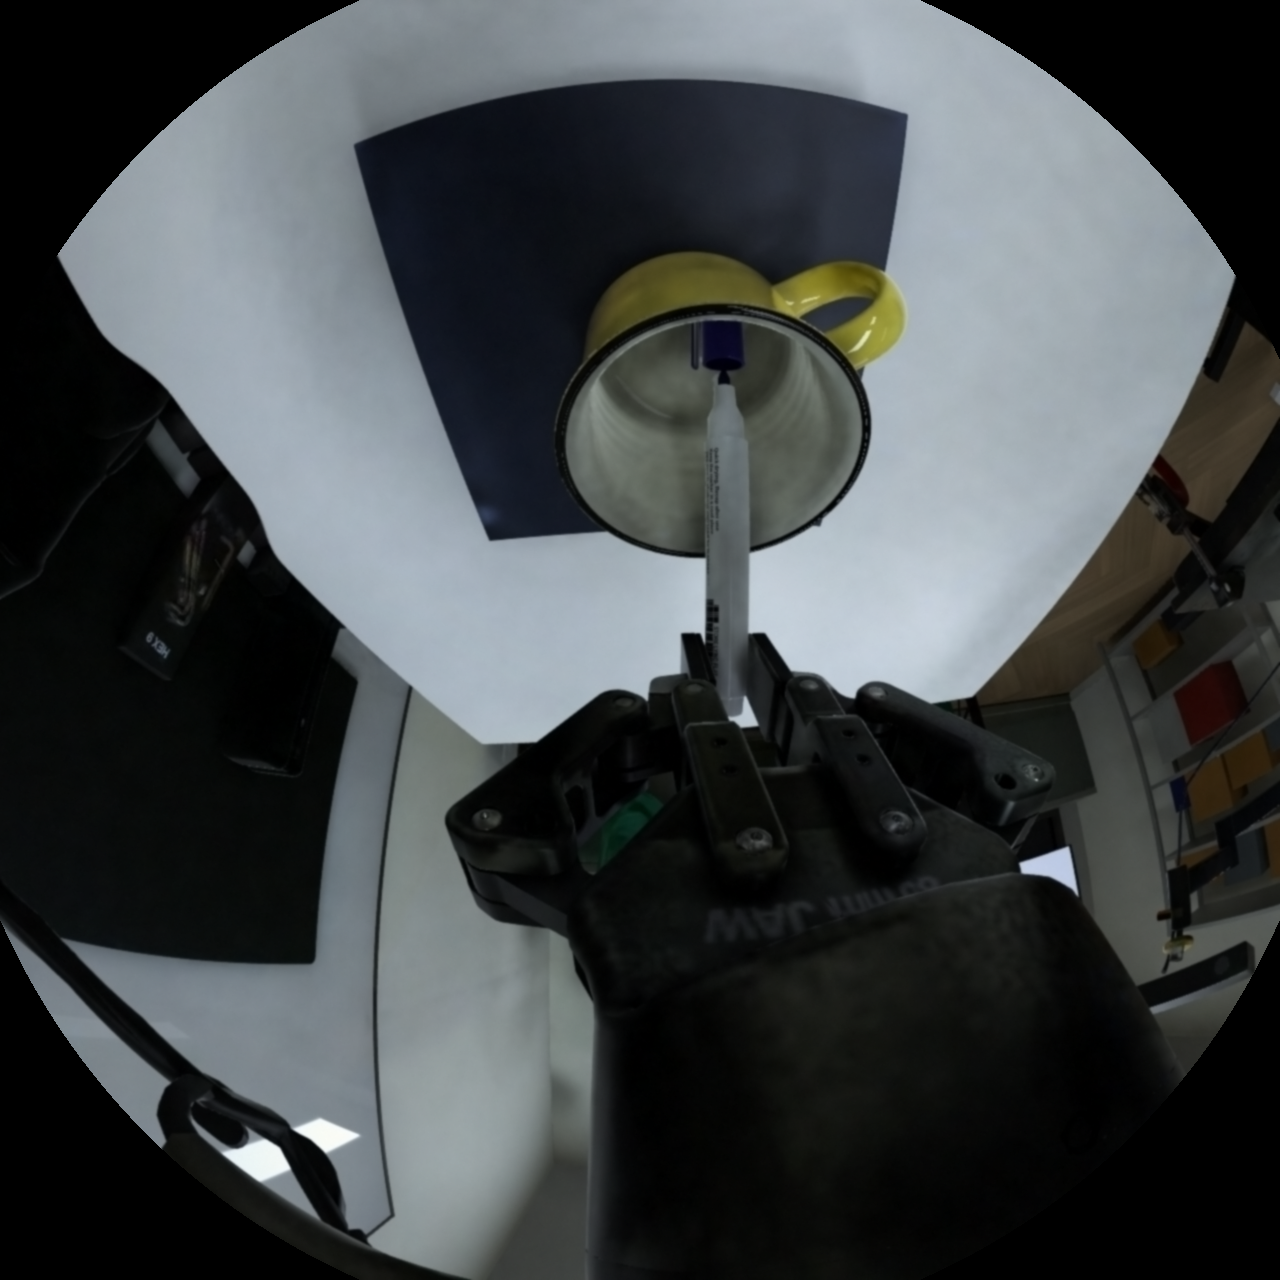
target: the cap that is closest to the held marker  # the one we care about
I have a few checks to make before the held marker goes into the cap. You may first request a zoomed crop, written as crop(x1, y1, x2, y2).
crop(680, 320, 800, 440)
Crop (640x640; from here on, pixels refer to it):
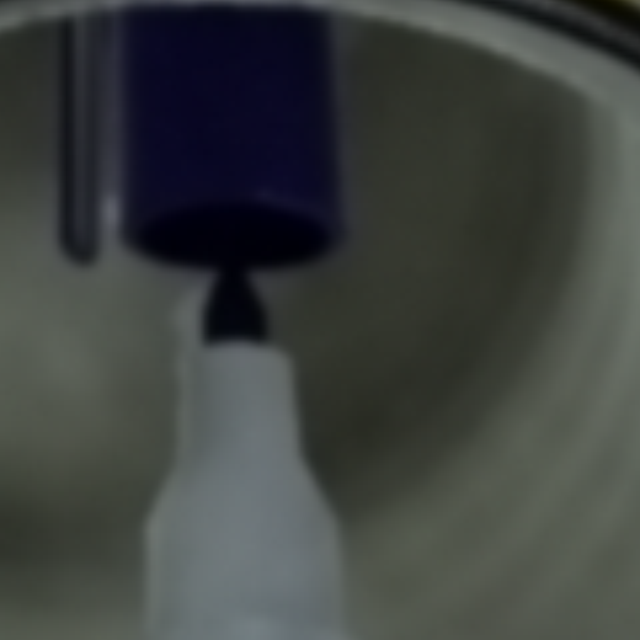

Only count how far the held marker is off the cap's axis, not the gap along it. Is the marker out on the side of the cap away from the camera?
No

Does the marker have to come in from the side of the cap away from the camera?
No

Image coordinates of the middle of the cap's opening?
(233, 238)

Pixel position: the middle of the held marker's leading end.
(231, 267)

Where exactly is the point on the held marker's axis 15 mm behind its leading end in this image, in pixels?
(240, 465)

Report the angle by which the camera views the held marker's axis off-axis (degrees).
63.5

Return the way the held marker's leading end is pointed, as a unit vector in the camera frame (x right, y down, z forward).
[0.01, -1.00, -0.10]

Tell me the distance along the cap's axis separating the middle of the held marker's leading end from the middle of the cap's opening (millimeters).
3

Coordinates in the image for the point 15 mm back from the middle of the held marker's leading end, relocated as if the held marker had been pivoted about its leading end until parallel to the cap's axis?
(237, 472)

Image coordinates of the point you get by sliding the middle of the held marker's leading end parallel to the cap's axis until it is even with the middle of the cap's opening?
(230, 228)

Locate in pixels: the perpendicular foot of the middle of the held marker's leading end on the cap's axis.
(234, 277)
